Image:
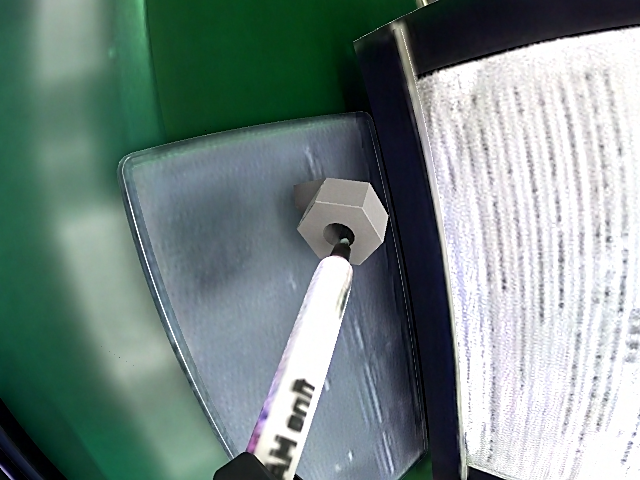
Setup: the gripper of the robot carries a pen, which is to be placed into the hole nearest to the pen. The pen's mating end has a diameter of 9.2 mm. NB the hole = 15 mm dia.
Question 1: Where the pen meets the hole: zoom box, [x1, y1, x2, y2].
[290, 200, 400, 310]
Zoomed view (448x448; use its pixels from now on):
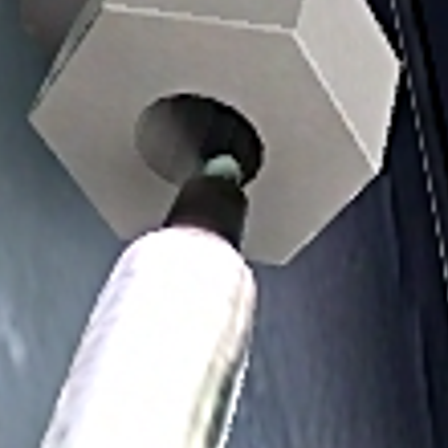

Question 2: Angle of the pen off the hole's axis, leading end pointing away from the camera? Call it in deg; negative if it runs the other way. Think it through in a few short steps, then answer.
If it were straight, the pen would be seen about 44° from end-on
It's seen about 44° from end-on
Its back end leans 44 - 44 = 0°
Answer: 0
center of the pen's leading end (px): (226, 161)
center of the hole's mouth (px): (198, 145)
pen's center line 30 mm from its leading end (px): (161, 362)
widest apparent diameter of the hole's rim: 132 px
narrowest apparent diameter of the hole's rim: 95 px
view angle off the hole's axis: 44 deg
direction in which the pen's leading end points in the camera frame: [0.27, -0.67, 0.70]

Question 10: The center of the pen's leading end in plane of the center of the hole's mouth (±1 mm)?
yes
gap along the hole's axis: 0.1 mm
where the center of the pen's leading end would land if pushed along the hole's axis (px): (226, 160)
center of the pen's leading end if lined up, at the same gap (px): (198, 146)
